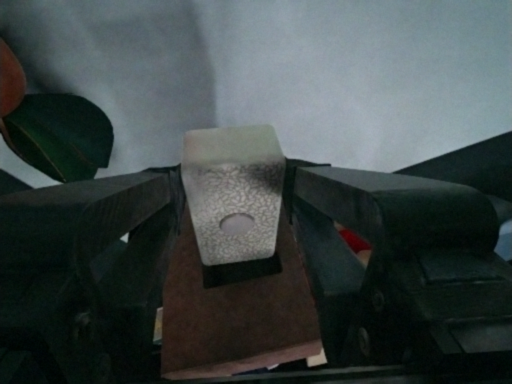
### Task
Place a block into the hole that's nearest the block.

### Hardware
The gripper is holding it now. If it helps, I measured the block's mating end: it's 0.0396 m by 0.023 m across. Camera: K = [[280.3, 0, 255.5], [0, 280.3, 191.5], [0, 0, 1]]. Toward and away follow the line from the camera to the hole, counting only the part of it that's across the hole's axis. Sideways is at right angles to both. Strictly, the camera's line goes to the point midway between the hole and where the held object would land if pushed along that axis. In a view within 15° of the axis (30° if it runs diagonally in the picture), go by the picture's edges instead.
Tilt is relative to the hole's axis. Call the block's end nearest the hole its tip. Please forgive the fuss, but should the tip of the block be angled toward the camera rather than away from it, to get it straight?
No

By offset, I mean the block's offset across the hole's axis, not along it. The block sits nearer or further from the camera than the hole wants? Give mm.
Further, 6 mm.

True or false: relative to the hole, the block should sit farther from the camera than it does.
False

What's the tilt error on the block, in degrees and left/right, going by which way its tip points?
8° left

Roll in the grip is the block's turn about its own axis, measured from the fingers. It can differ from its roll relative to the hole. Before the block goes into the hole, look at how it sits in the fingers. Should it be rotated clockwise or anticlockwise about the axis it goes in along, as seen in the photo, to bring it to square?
It should be rotated clockwise.

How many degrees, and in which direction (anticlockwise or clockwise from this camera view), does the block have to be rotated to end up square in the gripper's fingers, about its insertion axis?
5°, clockwise

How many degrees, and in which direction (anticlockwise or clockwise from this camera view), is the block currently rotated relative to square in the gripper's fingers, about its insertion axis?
5°, anticlockwise
